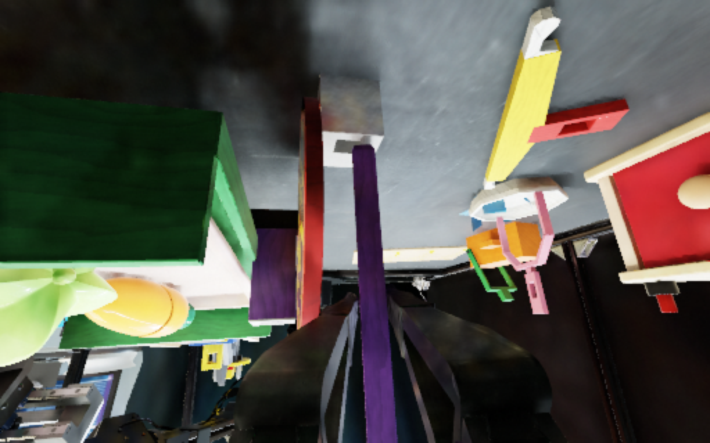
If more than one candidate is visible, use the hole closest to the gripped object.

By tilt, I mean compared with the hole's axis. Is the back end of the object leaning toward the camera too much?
No
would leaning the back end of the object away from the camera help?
no
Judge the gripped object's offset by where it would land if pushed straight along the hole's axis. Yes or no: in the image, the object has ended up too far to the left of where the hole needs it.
No
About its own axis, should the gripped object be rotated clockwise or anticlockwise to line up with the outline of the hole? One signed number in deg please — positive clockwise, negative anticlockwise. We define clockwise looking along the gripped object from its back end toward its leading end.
14
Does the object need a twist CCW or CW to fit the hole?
It needs a 14° twist CW.
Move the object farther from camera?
Yes
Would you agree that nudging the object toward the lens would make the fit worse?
Yes
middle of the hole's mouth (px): (346, 147)
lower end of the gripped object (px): (362, 148)
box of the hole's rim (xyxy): [333, 139, 361, 154]
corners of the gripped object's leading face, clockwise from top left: (353, 144), (372, 143), (372, 152), (353, 153)
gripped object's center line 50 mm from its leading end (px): (368, 239)
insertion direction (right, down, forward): [-0.05, -0.95, 0.30]
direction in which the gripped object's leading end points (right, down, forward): [-0.05, -0.96, 0.26]
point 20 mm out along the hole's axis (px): (348, 180)
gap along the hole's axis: 0.0030 m
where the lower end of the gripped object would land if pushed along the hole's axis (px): (362, 143)
